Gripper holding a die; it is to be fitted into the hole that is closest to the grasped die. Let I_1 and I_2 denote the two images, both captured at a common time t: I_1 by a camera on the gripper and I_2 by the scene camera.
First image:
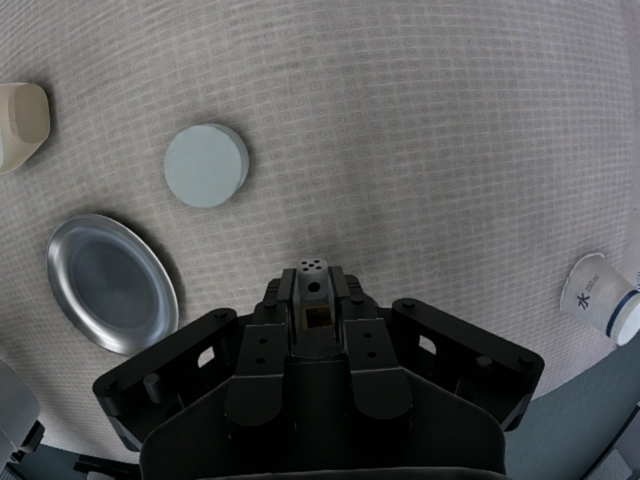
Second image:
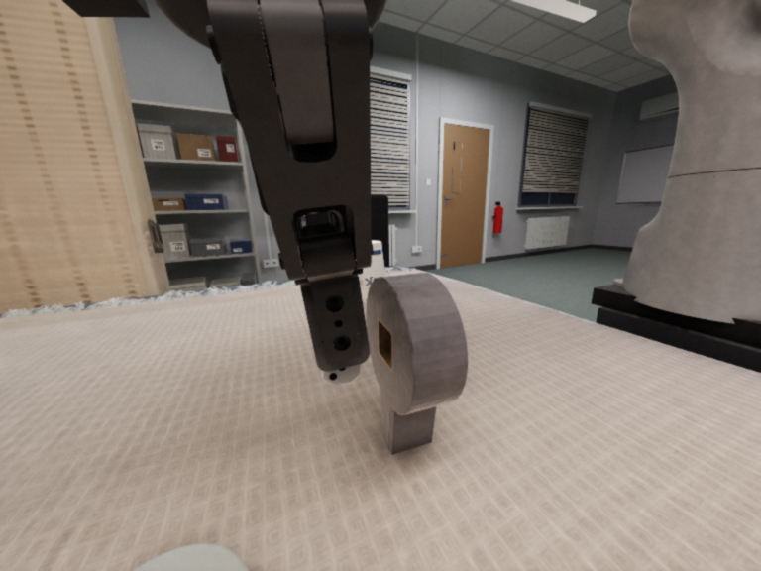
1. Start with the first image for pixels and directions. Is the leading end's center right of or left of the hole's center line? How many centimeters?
left, 0.2 cm
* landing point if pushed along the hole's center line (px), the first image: (316, 313)
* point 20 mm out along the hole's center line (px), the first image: (316, 285)
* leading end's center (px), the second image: (357, 357)
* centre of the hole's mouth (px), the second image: (384, 343)
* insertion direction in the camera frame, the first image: [0.13, 0.92, 0.38]
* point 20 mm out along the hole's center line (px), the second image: (344, 351)
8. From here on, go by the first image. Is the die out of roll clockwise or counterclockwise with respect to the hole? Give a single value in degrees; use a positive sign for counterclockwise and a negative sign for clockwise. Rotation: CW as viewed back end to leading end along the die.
6
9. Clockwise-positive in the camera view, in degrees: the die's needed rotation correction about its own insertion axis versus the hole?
6°
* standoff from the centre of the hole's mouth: 1.5 cm
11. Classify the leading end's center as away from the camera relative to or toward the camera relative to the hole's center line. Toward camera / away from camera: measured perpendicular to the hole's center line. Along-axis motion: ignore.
away
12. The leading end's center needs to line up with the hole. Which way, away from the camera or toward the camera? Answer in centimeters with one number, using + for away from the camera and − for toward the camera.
-0.4
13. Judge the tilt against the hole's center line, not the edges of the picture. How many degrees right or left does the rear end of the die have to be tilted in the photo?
5° left.
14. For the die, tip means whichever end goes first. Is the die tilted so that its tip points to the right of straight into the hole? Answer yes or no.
no
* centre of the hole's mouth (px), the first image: (321, 316)
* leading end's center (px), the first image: (313, 291)
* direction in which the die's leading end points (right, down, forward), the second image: [0.97, -0.03, 0.25]
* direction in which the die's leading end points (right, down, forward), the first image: [0.04, 0.90, 0.43]
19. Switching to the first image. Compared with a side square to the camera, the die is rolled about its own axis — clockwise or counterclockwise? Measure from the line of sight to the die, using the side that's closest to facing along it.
counterclockwise
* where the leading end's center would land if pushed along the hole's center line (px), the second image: (386, 352)
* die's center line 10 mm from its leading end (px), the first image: (312, 276)
